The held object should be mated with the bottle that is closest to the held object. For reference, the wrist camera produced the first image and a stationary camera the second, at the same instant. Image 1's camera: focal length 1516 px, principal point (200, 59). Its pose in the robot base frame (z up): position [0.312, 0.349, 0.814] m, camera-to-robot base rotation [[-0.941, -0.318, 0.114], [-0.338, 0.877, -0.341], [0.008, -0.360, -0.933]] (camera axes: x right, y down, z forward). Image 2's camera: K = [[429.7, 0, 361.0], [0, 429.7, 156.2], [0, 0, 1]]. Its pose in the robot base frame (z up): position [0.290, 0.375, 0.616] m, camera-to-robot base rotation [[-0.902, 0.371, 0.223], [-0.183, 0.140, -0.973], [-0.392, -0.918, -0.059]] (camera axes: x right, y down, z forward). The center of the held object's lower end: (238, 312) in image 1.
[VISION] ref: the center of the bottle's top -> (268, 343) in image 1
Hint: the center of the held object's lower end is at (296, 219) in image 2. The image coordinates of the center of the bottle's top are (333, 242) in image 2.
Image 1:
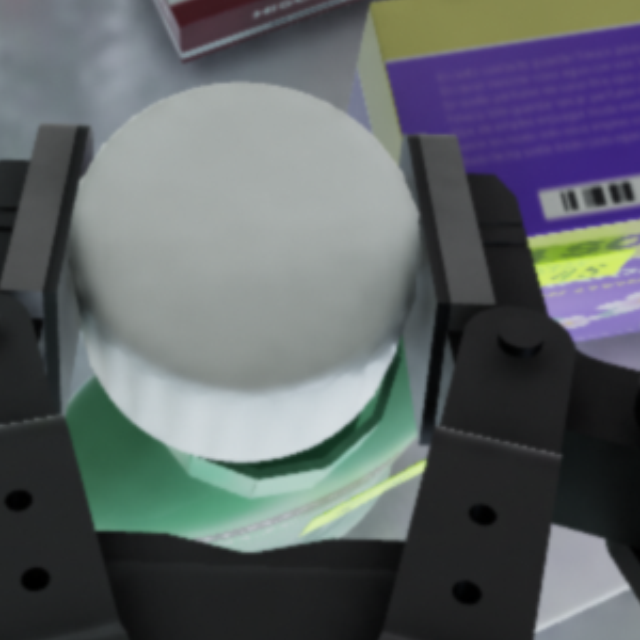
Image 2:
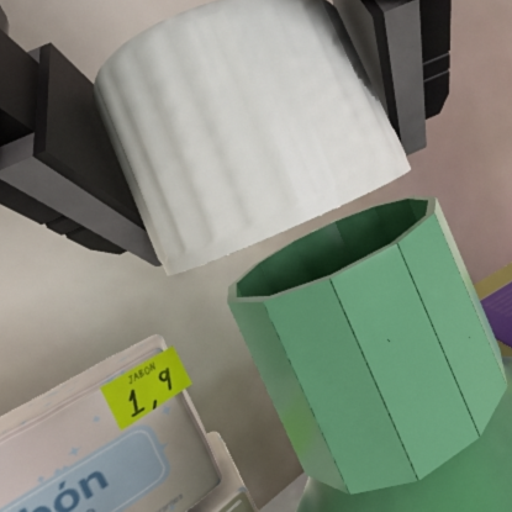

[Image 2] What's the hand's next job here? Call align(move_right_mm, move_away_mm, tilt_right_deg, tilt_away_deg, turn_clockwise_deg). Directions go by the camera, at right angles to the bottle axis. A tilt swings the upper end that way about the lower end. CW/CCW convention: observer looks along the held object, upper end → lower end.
align(4.2, -3.5, 0, -5, 0)
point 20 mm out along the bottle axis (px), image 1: (276, 315)
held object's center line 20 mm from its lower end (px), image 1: (244, 267)
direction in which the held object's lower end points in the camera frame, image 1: [-0.01, 0.43, 0.90]
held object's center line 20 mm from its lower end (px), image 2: (250, 113)
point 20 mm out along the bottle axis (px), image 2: (284, 131)
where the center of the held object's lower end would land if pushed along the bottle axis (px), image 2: (308, 248)
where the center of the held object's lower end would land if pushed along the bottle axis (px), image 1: (237, 320)
